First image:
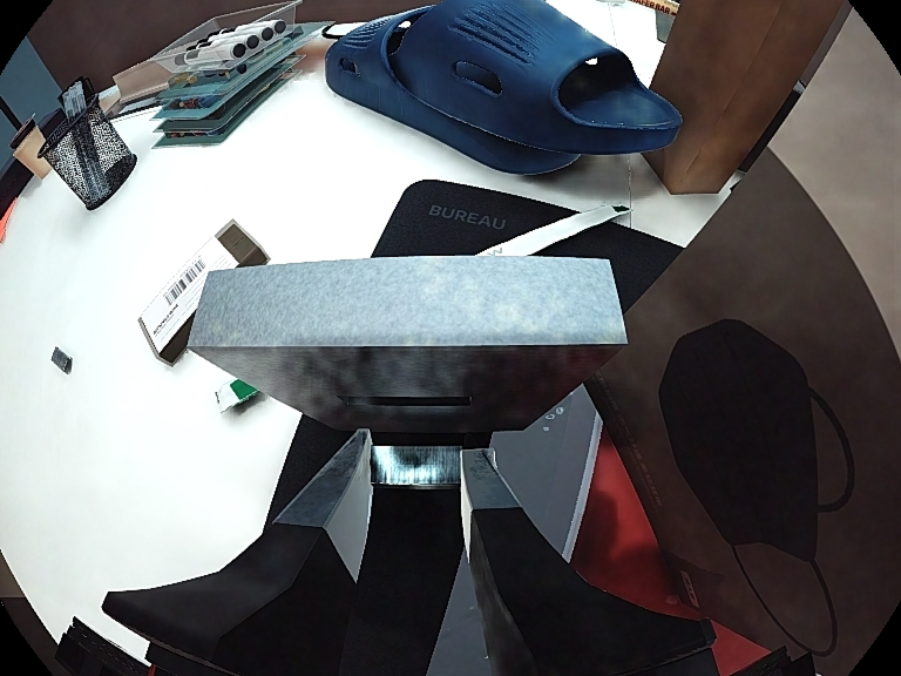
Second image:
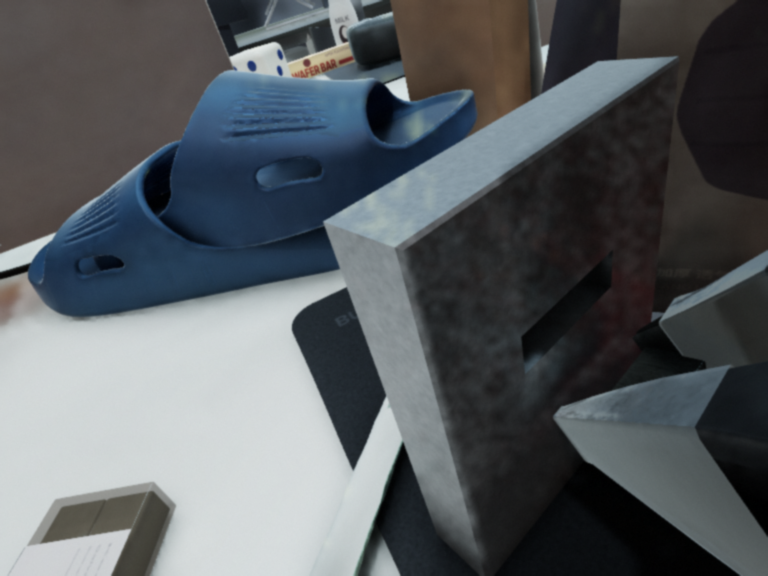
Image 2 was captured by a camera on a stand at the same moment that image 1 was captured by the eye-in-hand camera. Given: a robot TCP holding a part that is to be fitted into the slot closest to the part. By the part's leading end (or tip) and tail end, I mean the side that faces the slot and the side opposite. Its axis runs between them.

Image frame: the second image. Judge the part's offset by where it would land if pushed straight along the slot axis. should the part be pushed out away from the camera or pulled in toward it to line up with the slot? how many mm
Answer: pulled in toward the camera, 15.9 mm
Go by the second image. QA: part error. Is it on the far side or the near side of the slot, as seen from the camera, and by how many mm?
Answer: Far side, 15.9 mm
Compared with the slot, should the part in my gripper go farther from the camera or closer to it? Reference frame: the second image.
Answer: It should go closer to the camera.
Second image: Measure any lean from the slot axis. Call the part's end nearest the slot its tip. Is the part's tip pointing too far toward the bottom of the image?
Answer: Yes
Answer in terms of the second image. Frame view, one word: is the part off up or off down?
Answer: down
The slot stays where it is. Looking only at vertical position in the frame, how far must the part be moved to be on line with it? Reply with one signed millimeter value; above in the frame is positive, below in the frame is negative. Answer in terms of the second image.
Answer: +13.9 mm
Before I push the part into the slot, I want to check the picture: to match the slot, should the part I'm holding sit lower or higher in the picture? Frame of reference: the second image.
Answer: higher
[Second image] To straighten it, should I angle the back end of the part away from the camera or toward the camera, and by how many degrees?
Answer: Away from the camera, 9 degrees
